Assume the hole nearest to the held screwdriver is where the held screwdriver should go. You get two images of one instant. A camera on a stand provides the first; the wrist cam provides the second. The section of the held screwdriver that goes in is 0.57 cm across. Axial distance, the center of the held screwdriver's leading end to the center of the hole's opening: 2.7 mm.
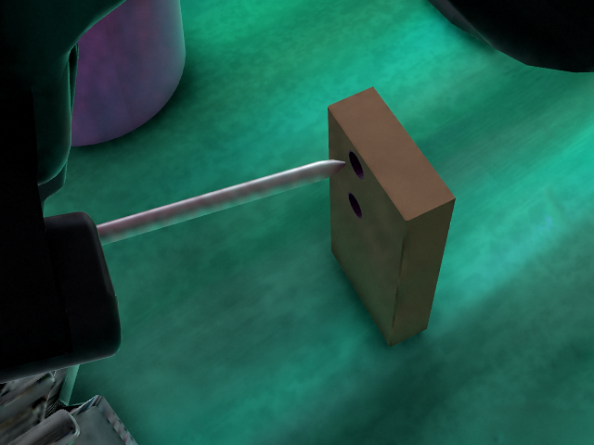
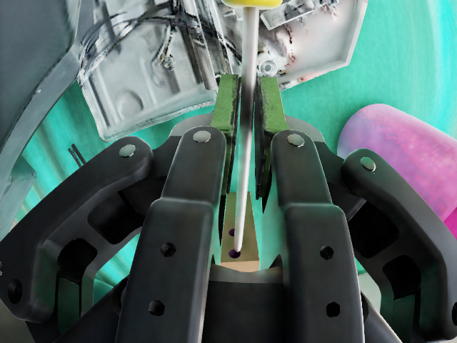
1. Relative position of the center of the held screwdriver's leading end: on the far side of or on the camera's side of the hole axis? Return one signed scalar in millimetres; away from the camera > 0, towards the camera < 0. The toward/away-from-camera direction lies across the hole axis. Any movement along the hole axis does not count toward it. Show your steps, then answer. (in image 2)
Image 2: leading end at (237, 251), hole at (234, 253)
Image 1: leading end at (344, 163), hole at (356, 164)
Let g be the gap along the axis, d the offset away from image 2's camera, and s the offset to the right in image 2
s ≈ 2.0 mm
In image 2 it looks 1.5 mm out along the axis: 0.61 g + 0.79 d - 0.01 s = 1.5
In image 1 it looks 2.9 mm out along the axis: 0.96 g + 0.24 d + 0.16 s = 2.9
Solving: g = 2.7 mm, d = -0.2 mm
=> -0.2
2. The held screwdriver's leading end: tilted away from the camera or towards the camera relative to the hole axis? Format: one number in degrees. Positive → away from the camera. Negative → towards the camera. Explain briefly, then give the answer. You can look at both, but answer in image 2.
Leading end at (237, 251)
50 mm back along its center line: (241, 206)
If it were straight, that would be at (234, 199)
The difference has a component of 6.9 px towards the camera
At about 1.06 px/mm, that's 6.9 / 1.06 = 6.5 mm
Its tail end leans asin(6.5 / 50) = 7° that way, so its leading end points away from the camera
=> 7
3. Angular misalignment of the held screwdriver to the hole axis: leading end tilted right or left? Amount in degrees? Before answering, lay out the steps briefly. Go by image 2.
Leading end at (237, 251)
50 mm back along its center line: (241, 206)
If it were straight, that would be at (234, 199)
The difference has a component of 6.2 px right
At about 1.7 px/mm, that's 6.2 / 1.7 = 3.6 mm
Its tail end leans asin(3.6 / 50) = 4° that way, so its leading end points left
=> 4° left
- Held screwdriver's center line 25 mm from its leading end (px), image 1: (267, 185)
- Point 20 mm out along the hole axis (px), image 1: (296, 191)
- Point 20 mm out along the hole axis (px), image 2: (233, 236)
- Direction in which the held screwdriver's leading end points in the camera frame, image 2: [-0.01, 0.79, 0.61]
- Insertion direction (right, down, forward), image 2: [0.06, 0.86, 0.50]
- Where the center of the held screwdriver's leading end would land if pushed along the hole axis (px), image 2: (237, 253)
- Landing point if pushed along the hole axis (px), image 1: (352, 159)
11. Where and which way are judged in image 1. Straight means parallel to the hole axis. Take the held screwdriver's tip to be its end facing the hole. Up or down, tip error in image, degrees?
Down 8°
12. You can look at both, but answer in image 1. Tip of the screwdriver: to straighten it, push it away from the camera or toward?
Toward
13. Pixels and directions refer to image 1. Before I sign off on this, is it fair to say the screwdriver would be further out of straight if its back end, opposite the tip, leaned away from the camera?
No
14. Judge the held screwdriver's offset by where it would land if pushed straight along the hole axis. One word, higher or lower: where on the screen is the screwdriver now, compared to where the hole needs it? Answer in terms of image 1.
higher
